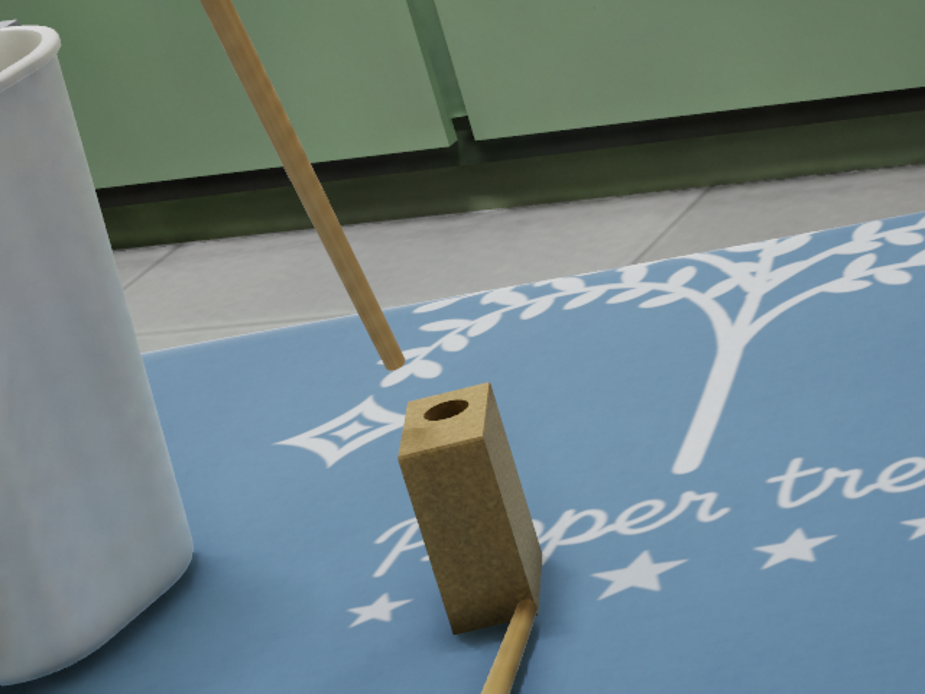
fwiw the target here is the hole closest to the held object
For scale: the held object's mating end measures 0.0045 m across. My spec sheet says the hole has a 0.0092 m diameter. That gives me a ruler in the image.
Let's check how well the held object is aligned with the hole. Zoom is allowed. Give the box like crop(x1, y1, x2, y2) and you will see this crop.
crop(230, 230, 530, 530)
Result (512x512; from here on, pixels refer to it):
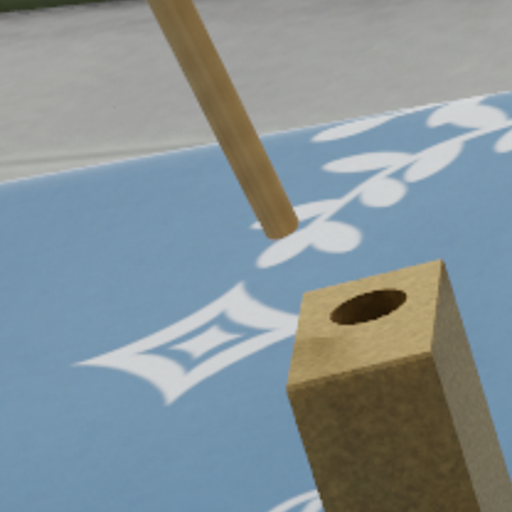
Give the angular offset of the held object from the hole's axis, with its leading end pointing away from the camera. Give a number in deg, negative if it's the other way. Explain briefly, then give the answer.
If it were straight, the held object would be seen about 70° from end-on
It's seen about 68° from end-on
Its tail end leans 70 - 68 = 2° nearer to the camera, so its leading end points further from the camera
Final answer: 2
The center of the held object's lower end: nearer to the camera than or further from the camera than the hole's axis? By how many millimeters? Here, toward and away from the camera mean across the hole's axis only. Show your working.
Leading end at [284, 232], hole at [368, 306]
Gap along the axis ≈ 12.8 mm
Pushed straight in, it lands at [316, 333]
Its miss has a component of 9.4 px nearer to the camera
Scale that way ≈ 3.11 px/mm
Offset = 9.4 / 3.11 = 3.0 mm
Final answer: 3.0 mm nearer
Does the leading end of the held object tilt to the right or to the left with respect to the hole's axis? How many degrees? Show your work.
Leading end at [284, 232]
20 mm back along its center line: [210, 83]
If it were straight, that would be at [234, 72]
The difference has a component of 25.8 px to the left
At about 8.93 px/mm, that's 25.8 / 8.93 = 2.9 mm
Its tail end leans asin(2.9 / 20) = 8° that way, so its leading end points to the right
Final answer: 8 degrees right
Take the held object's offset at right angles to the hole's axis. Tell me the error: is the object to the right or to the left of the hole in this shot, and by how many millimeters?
To the left, 6.6 millimeters
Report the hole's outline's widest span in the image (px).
80
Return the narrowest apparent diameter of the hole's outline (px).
28
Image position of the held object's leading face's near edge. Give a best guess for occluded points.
[286, 238]
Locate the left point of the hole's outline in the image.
[330, 318]
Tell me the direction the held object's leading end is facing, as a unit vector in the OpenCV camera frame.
[0.41, 0.83, 0.37]
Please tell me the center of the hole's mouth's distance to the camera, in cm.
65.7 cm
